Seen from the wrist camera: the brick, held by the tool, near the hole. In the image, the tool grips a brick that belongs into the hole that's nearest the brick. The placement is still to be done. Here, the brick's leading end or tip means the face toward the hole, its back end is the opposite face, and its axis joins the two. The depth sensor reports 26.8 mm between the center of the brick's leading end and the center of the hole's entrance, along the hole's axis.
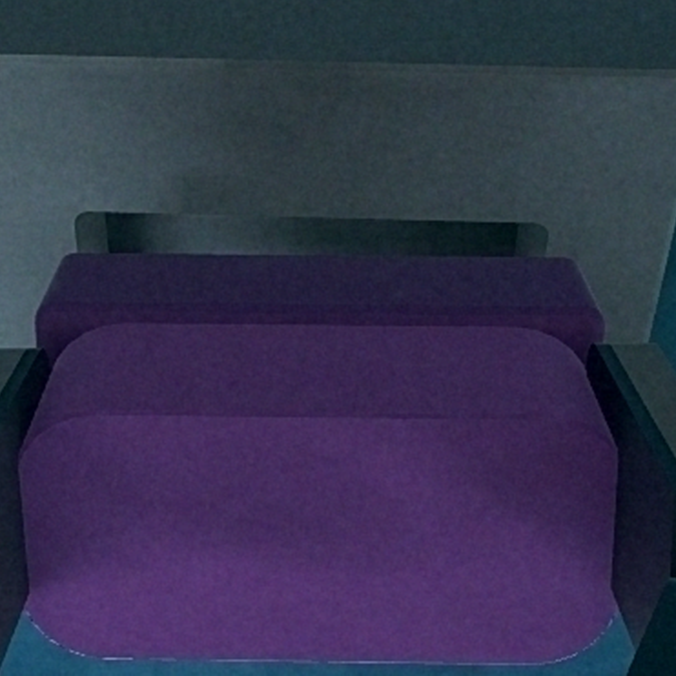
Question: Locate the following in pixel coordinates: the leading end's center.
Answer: (317, 371)
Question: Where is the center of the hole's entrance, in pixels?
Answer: (308, 308)
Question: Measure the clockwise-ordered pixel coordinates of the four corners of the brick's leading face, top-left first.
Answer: (57, 251), (581, 256), (564, 485), (69, 479)
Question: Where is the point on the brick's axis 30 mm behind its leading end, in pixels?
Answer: (318, 497)
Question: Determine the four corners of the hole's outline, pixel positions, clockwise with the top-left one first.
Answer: (72, 211), (550, 223), (523, 396), (91, 383)
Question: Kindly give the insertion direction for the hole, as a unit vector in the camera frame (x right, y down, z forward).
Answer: [0.03, -0.59, 0.80]
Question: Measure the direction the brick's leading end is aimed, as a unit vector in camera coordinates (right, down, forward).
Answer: [0.02, -0.30, 0.95]
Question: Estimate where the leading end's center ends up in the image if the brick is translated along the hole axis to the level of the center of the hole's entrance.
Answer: (319, 237)
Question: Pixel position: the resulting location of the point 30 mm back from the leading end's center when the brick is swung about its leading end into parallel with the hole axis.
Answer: (313, 567)
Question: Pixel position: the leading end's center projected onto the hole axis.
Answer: (304, 444)
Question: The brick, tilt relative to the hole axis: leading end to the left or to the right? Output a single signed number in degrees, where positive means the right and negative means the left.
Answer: -1
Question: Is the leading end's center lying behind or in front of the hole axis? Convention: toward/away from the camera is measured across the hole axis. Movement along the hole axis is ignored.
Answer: in front
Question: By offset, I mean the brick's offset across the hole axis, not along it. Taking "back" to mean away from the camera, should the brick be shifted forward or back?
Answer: back
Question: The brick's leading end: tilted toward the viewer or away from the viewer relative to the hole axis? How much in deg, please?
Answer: away, 19°
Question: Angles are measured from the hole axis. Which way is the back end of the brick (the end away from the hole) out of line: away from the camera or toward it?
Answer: Toward it
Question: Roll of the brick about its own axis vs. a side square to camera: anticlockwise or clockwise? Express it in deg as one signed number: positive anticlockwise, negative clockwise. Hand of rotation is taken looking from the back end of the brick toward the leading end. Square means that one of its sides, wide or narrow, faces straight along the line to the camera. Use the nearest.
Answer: -1
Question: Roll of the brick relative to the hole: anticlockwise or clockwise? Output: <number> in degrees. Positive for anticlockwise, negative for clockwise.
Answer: +1
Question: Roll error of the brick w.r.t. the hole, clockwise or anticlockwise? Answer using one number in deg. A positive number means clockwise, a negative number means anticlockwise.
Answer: -1
